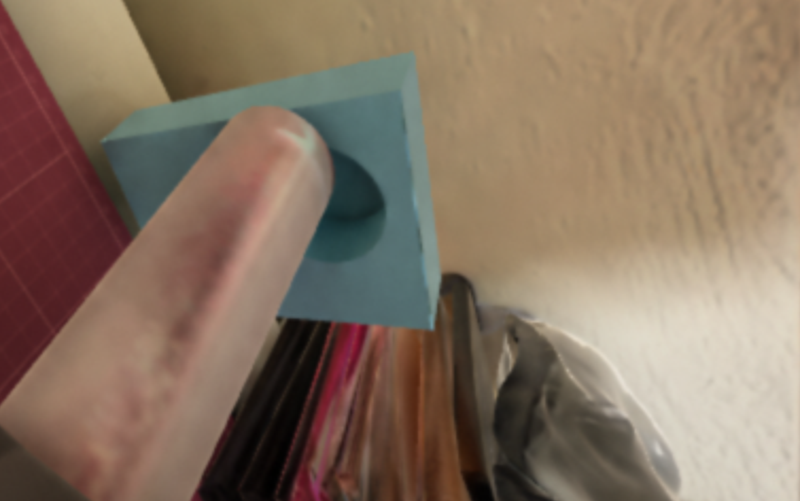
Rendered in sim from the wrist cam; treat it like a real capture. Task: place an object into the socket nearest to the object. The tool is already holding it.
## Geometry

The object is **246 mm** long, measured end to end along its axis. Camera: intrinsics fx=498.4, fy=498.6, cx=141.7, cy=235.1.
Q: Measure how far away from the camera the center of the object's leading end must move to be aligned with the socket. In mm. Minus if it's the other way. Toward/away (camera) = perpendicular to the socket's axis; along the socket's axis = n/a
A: 9.4
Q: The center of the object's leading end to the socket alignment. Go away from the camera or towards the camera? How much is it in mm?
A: Away, 9.4 mm
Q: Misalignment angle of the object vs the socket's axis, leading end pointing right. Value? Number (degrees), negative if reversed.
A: 1
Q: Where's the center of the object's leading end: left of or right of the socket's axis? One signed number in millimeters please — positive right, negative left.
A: -18.7
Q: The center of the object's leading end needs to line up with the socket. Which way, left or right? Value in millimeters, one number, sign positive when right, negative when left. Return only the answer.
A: 18.7
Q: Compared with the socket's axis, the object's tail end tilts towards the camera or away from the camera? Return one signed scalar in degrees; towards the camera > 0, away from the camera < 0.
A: -1
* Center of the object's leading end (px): x=274, y=166
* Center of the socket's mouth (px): x=318, y=207
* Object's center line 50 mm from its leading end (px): x=215, y=262
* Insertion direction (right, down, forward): [0.48, -0.60, 0.64]
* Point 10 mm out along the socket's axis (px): x=310, y=224
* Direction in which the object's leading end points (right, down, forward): [0.49, -0.60, 0.63]
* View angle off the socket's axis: 37 deg
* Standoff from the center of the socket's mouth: 2.1 mm
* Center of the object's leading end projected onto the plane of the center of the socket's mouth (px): x=276, y=163
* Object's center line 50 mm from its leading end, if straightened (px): x=217, y=262
